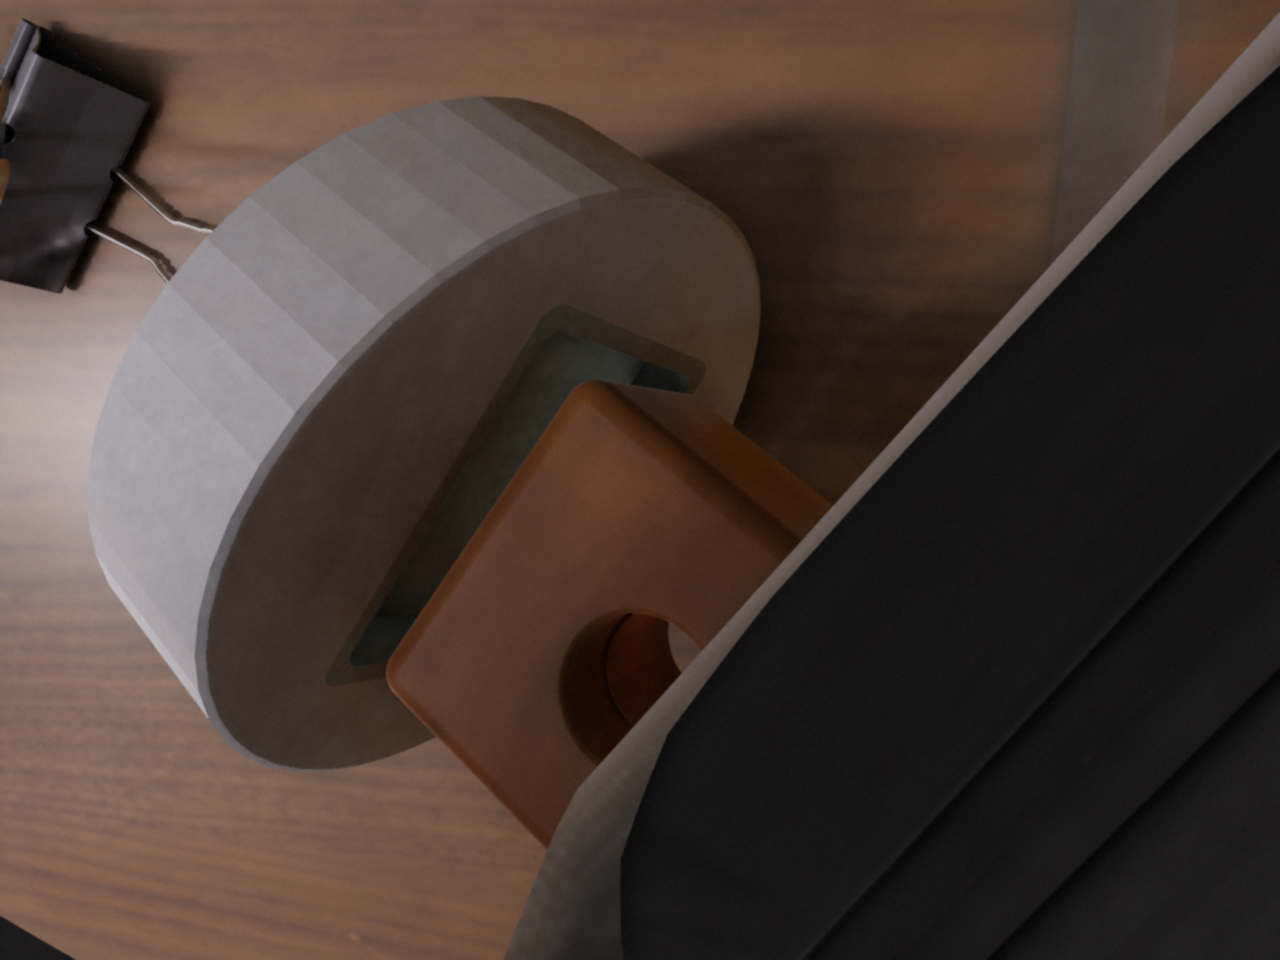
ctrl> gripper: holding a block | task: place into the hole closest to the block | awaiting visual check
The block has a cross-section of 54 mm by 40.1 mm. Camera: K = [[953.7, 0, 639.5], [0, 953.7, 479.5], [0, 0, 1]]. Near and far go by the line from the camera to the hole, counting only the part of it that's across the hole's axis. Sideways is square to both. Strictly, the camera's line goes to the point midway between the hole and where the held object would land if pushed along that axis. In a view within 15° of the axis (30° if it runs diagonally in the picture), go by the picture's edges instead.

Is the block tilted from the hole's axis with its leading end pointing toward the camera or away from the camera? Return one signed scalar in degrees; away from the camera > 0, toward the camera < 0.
-9
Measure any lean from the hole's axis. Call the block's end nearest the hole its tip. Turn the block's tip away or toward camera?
away
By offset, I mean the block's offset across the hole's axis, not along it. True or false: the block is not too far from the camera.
True
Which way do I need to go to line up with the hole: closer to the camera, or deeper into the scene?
Deeper into the scene.
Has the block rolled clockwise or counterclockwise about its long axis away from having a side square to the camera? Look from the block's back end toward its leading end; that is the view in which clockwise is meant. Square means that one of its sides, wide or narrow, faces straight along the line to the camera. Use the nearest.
counterclockwise
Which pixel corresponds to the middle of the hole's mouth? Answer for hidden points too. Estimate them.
(533, 511)
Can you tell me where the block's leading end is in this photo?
(539, 519)
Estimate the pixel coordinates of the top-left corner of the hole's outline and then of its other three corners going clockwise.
(550, 326), (694, 379), (521, 641), (341, 668)
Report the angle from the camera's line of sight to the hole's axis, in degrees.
62°
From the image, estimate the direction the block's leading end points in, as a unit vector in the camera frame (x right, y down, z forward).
[-0.73, -0.62, 0.27]
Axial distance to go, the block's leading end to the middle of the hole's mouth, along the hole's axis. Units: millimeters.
4.3 mm
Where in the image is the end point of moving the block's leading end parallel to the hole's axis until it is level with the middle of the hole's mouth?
(521, 502)
